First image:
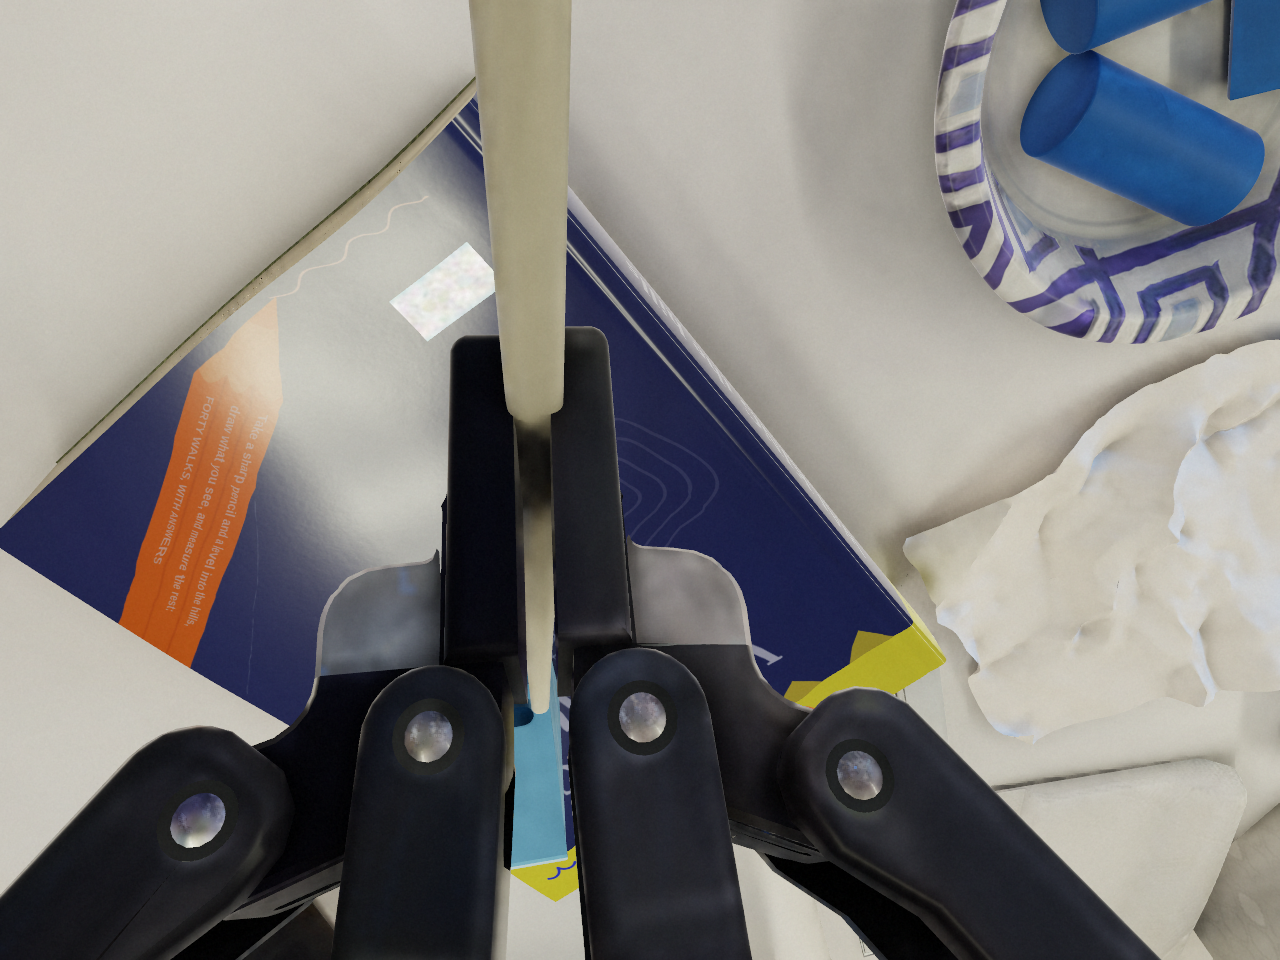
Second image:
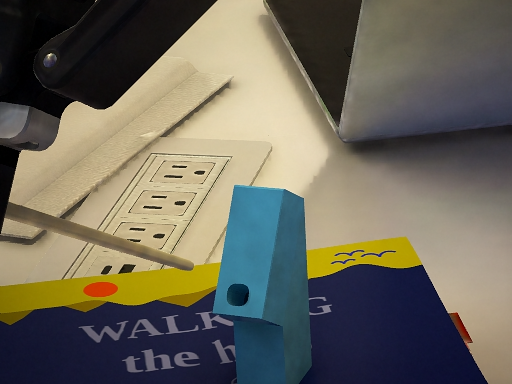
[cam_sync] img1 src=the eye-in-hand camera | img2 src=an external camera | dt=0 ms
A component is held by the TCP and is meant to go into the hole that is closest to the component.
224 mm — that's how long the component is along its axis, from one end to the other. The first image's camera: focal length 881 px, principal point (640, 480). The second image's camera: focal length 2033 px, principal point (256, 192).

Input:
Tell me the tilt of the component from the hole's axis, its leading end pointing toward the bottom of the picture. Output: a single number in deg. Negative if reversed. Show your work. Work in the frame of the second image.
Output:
Leading end at (190, 266)
50 mm back along its center line: (113, 242)
If it were straight, that would be at (115, 238)
The difference has a component of 4.8 px toward the bottom of the picture
At about 3.16 px/mm, that's 4.8 / 3.16 = 1.5 mm
Its tail end leans asin(1.5 / 50) = 2° that way, so its leading end points toward the top of the picture
=> -2

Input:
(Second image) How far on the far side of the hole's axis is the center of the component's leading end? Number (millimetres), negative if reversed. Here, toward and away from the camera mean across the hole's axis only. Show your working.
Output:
Leading end at (190, 266), hole at (237, 294)
Gap along the axis ≈ 26.1 mm
Pushed straight in, it lands at (225, 279)
Its miss has a component of 17.0 px further from the camera
Scale that way ≈ 2.51 px/mm
Offset = 17.0 / 2.51 = 6.8 mm
=> 6.8

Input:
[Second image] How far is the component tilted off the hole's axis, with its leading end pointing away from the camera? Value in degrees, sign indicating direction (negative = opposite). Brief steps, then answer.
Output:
If it were straight, the component would be seen about 30° from end-on
It's seen about 30° from end-on
Its tail end leans 30 - 30 = 0°
=> 0

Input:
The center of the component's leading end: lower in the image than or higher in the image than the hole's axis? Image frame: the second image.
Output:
Higher
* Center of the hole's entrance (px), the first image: (518, 711)
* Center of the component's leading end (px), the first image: (540, 707)
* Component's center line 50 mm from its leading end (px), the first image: (538, 649)
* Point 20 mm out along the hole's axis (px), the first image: (515, 696)
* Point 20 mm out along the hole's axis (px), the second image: (211, 285)
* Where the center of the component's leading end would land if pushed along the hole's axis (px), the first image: (541, 726)

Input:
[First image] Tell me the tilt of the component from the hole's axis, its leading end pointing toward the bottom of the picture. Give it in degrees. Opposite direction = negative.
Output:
2

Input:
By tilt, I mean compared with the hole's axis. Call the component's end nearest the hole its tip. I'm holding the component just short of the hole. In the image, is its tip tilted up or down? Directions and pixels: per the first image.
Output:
Down
